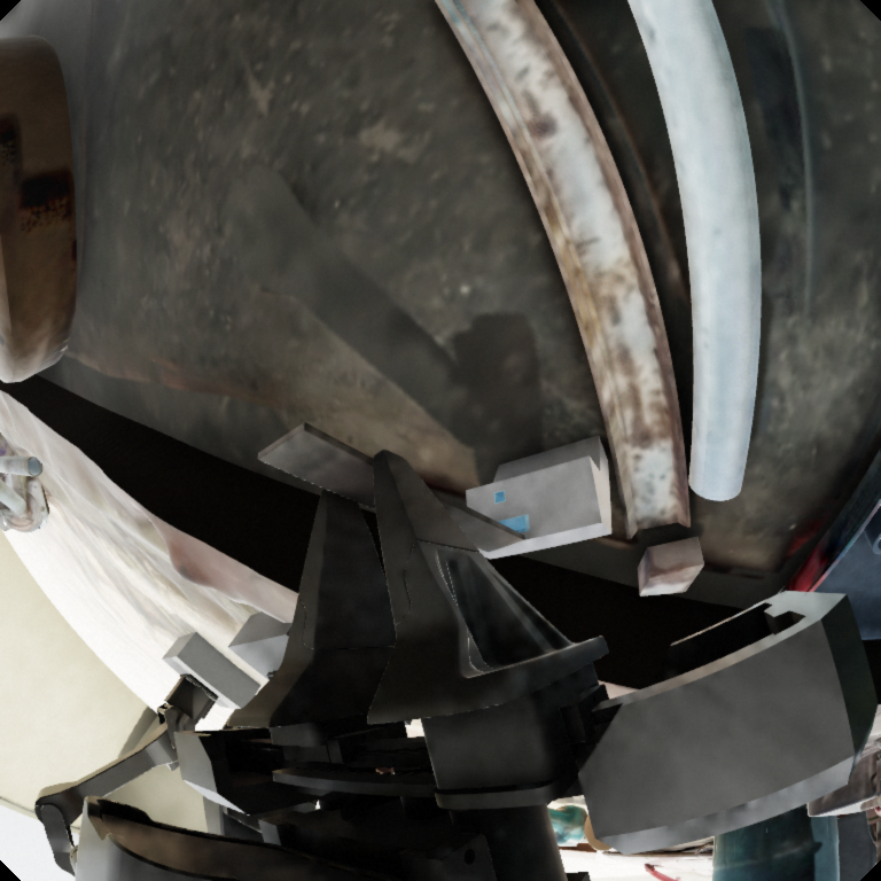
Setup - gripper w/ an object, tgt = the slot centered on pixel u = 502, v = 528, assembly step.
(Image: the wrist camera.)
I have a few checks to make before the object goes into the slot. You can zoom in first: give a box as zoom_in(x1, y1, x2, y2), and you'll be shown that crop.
zoom_in(420, 470, 570, 620)
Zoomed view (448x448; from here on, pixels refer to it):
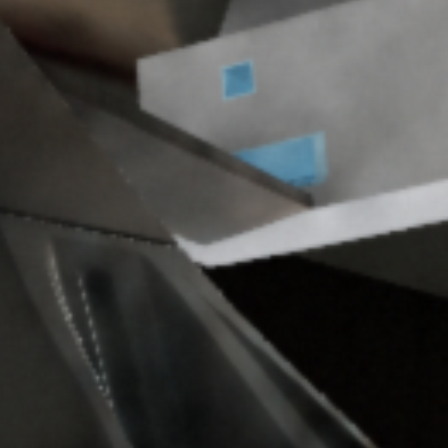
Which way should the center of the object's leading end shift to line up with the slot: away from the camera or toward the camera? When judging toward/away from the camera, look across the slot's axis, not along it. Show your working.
Leading end at (259, 223), slot at (246, 174)
Gap along the axis ≈ 2.8 mm
Pushed straight in, it lands at (267, 226)
Its miss has a component of 42.1 px toward the camera
Scale that way ≈ 5.66 px/mm
Offset = 42.1 / 5.66 = 7.4 mm
Final answer: Away
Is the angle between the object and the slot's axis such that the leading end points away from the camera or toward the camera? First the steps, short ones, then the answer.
If it were straight, the object would be seen about 27° from end-on
It's seen about 32° from end-on
Its back end leans 32 - 27 = 5° away from the camera, so its leading end points toward the camera
Final answer: Toward
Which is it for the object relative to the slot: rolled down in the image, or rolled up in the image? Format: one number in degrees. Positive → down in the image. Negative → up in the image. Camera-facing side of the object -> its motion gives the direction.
-8
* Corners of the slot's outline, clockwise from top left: (178, 167), (312, 137), (317, 180), (181, 209)
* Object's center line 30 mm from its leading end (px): (150, 175)
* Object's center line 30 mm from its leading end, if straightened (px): (165, 180)
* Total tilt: 5 degrees
